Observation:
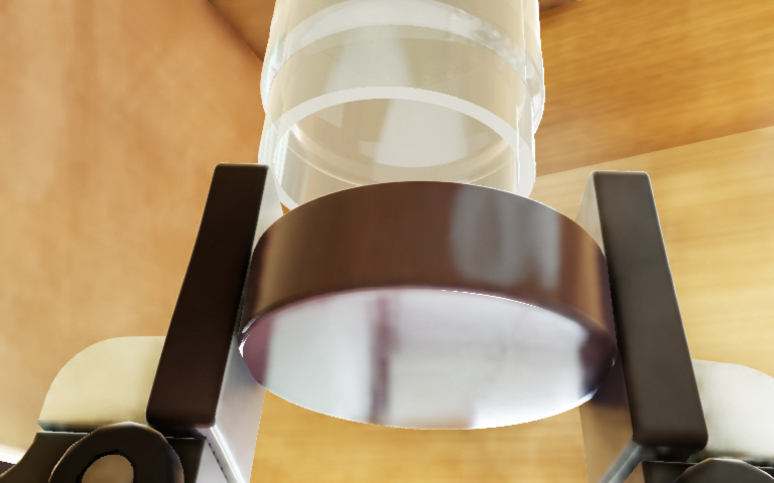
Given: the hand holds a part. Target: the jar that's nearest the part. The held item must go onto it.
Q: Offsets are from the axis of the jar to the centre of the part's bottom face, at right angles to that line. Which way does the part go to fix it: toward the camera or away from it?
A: Away from the camera, 1.0 mm.

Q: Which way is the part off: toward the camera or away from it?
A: Toward the camera, 1.0 mm.

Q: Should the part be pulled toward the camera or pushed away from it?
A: pushed

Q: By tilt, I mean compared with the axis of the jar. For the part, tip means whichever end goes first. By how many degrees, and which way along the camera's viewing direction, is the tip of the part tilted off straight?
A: 4° away from the camera

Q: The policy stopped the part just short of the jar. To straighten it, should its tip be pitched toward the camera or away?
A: Its tip should be pitched toward the camera.

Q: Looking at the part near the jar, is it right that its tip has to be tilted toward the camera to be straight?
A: Yes

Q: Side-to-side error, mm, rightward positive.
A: 4.7 mm

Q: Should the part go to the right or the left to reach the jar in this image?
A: The left
